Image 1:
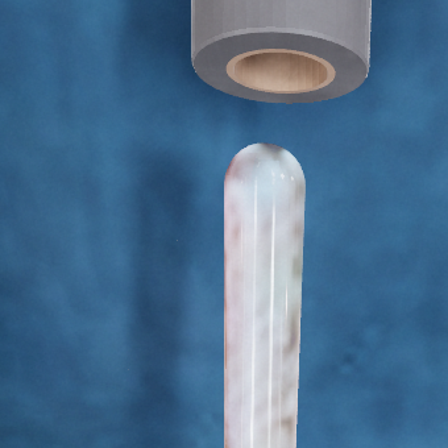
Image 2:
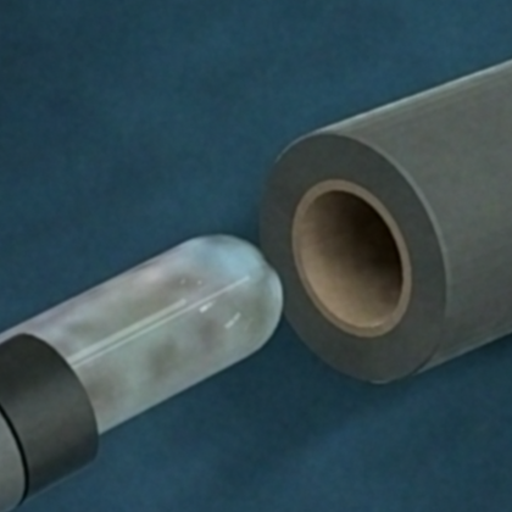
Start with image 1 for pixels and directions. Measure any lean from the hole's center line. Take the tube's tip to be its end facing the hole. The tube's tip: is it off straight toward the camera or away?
Toward, by 9°.
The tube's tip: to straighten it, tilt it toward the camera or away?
Away, by 9°.
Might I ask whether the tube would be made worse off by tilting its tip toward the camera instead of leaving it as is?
Yes
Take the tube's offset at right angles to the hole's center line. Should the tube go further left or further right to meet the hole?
right
